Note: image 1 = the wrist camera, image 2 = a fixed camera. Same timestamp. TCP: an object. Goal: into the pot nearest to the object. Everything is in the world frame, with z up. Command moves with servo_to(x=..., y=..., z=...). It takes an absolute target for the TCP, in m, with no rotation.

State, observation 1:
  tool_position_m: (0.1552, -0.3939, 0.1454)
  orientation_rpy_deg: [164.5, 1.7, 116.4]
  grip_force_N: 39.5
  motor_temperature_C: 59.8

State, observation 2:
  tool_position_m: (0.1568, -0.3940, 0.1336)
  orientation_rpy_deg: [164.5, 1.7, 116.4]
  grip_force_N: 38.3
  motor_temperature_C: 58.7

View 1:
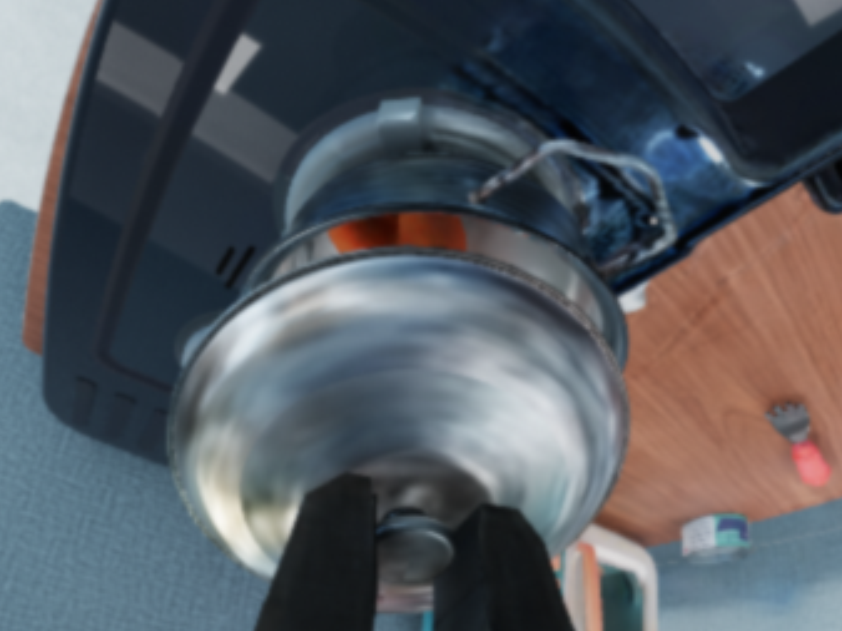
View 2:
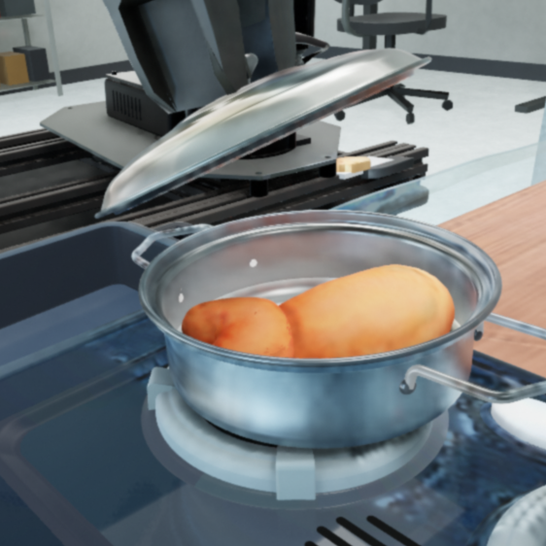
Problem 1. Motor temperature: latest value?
58.7 C
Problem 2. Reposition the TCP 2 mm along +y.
servo_to(x=0.1568, y=-0.3920, z=0.1336)
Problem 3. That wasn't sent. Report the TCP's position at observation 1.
(0.1552, -0.3939, 0.1454)
